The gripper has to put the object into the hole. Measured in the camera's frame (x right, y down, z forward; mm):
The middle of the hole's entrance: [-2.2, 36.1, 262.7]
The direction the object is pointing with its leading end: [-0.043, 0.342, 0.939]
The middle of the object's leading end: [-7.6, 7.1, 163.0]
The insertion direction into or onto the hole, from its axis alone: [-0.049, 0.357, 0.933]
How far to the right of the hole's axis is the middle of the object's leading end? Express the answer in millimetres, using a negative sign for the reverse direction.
-10
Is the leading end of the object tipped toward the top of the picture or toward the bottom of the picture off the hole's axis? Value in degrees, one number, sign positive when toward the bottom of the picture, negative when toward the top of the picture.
-1
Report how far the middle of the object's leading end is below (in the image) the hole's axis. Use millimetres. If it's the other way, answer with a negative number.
9
